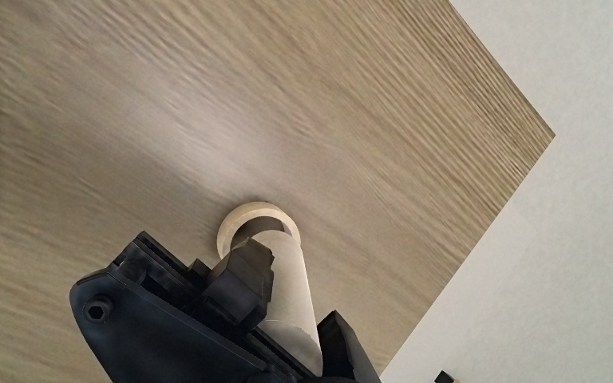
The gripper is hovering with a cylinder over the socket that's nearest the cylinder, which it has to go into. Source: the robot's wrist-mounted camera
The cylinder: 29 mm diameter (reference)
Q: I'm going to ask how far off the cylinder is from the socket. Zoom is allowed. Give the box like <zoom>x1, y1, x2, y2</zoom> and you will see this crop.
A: <zoom>180, 103, 460, 383</zoom>
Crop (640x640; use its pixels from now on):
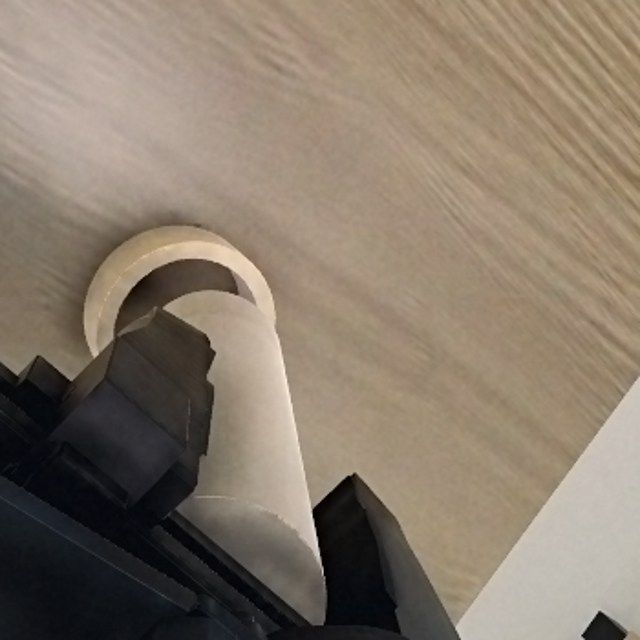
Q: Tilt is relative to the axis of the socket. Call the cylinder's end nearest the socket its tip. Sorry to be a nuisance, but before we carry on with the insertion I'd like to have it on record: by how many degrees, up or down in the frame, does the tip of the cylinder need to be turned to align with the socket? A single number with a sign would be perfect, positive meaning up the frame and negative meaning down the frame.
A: +3°
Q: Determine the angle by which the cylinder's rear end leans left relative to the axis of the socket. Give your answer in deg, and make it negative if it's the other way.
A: 17
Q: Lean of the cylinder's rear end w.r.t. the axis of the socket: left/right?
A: left
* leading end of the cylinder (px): (210, 358)
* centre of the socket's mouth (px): (188, 330)
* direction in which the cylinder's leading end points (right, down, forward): [-0.07, -0.18, 0.98]
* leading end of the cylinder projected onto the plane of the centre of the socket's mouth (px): (187, 330)
